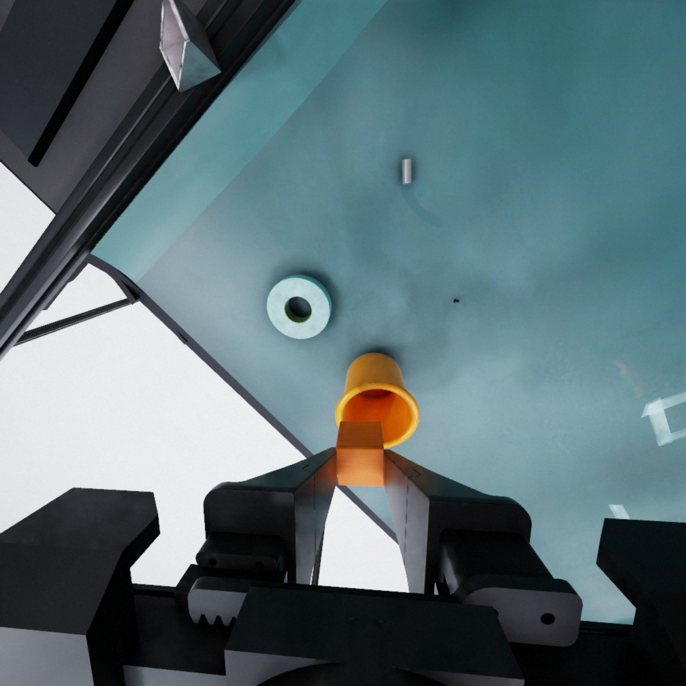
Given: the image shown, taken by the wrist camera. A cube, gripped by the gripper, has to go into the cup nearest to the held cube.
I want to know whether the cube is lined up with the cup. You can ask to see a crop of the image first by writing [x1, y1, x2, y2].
[270, 330, 480, 540]
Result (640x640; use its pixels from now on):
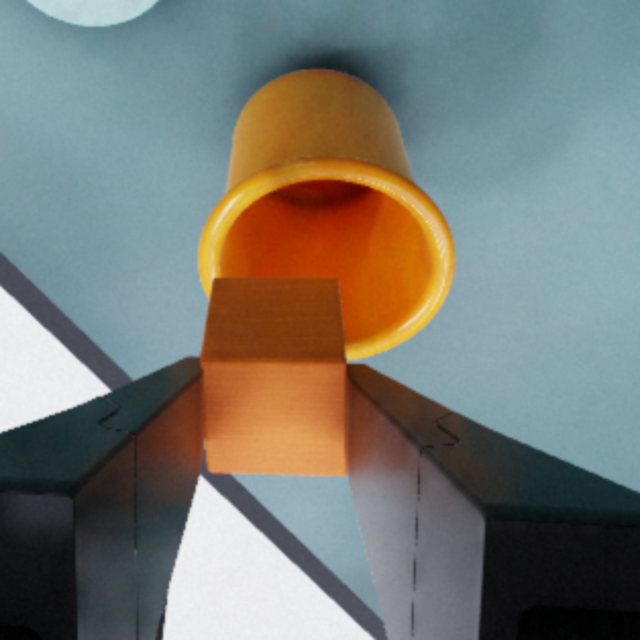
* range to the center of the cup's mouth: 19.6 cm
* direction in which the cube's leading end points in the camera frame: [0.09, -0.30, 0.95]
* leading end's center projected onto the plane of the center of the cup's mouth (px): (277, 254)
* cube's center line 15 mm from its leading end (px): (275, 380)
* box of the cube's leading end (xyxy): [212, 275, 340, 380]
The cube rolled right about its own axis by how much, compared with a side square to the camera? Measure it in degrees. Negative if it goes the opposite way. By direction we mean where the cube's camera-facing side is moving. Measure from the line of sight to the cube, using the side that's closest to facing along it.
-4
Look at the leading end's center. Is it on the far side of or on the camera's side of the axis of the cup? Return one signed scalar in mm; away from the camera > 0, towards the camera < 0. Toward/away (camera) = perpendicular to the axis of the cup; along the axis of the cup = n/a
-4.9
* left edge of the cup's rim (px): (216, 272)
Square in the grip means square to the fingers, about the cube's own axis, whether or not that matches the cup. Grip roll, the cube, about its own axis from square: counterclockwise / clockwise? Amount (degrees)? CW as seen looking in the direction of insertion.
3° counterclockwise
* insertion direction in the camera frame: [0.07, -0.42, 0.90]
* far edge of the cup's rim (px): (326, 352)
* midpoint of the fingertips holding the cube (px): (282, 379)
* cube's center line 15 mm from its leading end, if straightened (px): (277, 388)
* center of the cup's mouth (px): (325, 271)
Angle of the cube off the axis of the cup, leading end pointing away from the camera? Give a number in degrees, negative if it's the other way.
8
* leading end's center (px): (277, 328)
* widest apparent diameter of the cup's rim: 219 px
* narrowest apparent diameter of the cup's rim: 171 px
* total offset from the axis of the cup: 12.0 mm
